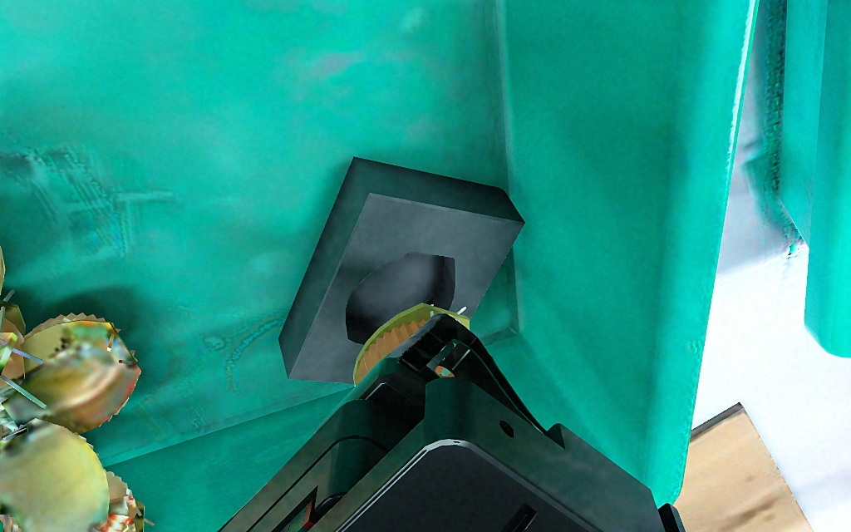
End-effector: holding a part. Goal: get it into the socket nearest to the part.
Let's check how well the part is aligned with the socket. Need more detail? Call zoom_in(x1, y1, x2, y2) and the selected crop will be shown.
zoom_in(270, 230, 490, 450)
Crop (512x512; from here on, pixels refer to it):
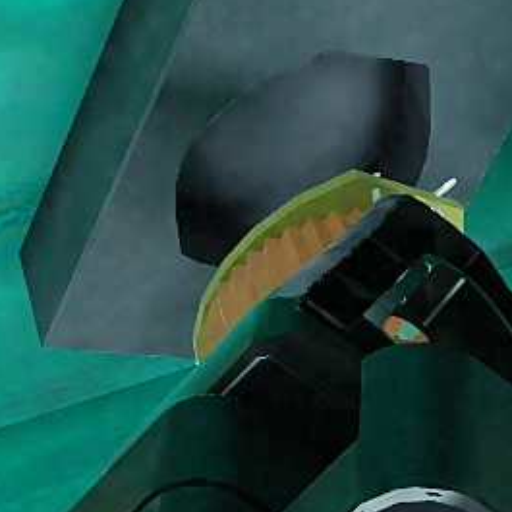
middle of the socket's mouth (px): (304, 170)
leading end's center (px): (326, 283)
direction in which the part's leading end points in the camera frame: [-0.29, -0.62, 0.73]
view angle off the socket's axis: 45 deg
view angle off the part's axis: 49 deg
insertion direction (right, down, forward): [-0.30, -0.63, 0.72]
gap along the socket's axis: 19 mm
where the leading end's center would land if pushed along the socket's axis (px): (282, 173)
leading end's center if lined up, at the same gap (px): (349, 279)
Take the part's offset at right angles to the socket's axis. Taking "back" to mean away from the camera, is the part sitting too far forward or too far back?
too far forward
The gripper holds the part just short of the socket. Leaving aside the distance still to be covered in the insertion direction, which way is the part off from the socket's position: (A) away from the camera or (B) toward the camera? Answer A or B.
B
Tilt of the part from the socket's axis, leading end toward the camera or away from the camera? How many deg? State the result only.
0 deg
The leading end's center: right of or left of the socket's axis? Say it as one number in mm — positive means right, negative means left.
-3
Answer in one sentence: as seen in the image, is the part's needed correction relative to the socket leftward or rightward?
Its needed correction is rightward.
